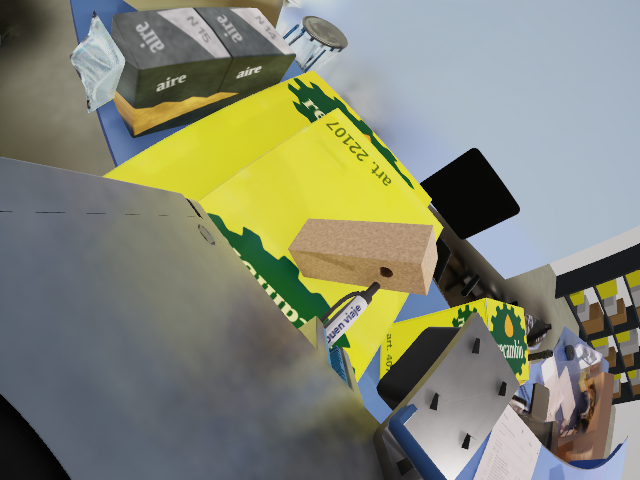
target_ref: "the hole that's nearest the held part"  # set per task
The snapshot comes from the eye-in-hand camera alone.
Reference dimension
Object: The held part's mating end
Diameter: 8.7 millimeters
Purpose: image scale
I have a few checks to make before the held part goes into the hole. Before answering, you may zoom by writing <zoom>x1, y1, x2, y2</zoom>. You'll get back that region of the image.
<zoom>310, 240, 410, 340</zoom>
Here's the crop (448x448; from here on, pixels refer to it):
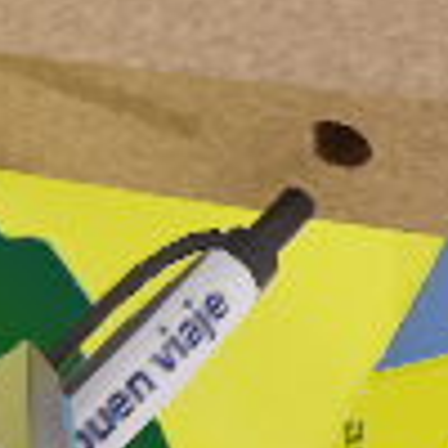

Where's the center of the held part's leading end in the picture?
(300, 201)

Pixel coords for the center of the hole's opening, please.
(337, 144)

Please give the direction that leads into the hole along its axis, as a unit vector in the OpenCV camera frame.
[0.42, -0.70, 0.57]

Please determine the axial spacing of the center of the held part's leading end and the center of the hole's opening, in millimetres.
5.5 mm

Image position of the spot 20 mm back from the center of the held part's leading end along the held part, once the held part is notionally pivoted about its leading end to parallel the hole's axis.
(246, 326)

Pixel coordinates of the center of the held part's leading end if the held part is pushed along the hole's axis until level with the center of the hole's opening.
(313, 169)

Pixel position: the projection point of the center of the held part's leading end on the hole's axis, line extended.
(324, 177)

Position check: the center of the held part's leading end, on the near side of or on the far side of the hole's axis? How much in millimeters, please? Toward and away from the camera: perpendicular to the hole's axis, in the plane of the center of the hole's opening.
Far side, 7.3 mm

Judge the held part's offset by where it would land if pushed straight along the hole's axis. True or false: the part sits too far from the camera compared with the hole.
True
